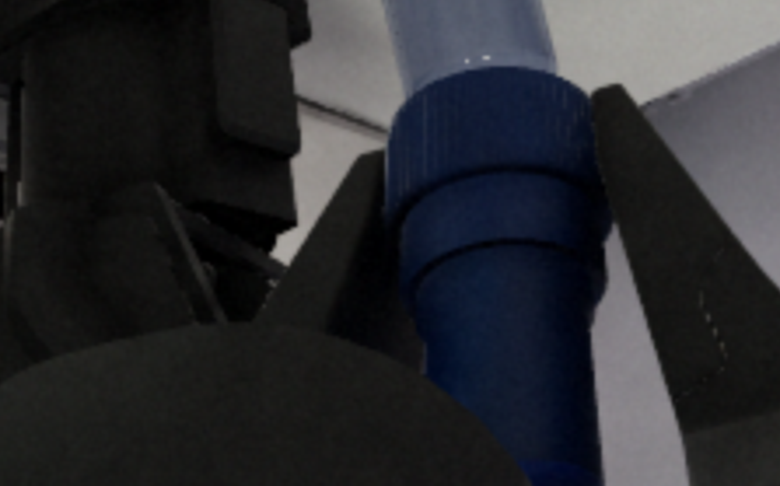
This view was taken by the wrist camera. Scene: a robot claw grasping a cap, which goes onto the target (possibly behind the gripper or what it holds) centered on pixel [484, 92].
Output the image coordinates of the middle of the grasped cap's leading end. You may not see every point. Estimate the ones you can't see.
[496, 135]
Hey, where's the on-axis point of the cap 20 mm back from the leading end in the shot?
[504, 279]
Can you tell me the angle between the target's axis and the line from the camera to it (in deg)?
66°
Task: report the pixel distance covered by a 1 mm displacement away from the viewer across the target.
3.2
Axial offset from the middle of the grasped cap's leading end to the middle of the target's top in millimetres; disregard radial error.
6 mm
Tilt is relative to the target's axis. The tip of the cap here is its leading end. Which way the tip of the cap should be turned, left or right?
It should be turned to the left.
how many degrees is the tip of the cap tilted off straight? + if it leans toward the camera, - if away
-15°
